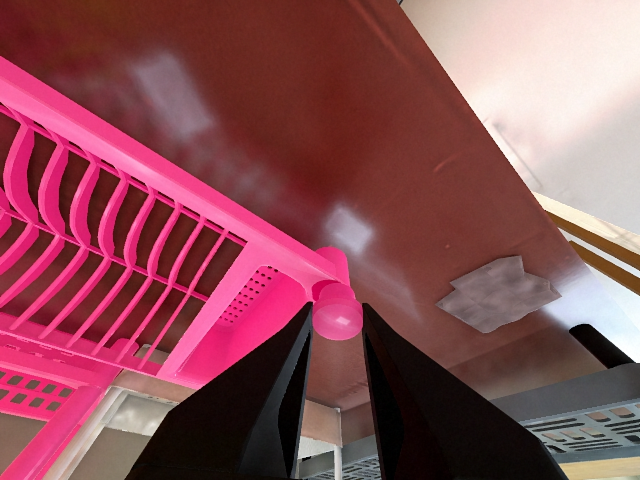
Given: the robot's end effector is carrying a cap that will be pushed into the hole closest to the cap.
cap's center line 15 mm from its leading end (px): (337, 315)
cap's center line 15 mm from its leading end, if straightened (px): (338, 318)
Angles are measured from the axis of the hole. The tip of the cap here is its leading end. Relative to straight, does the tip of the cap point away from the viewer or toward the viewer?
away
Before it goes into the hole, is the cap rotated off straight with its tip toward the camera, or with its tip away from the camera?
It's rotated with its tip away from the camera.
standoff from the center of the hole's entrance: 2.9 mm
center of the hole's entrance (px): (328, 293)
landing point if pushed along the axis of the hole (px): (336, 293)
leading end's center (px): (337, 297)
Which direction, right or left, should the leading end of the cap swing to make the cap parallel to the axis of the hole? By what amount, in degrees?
1° left
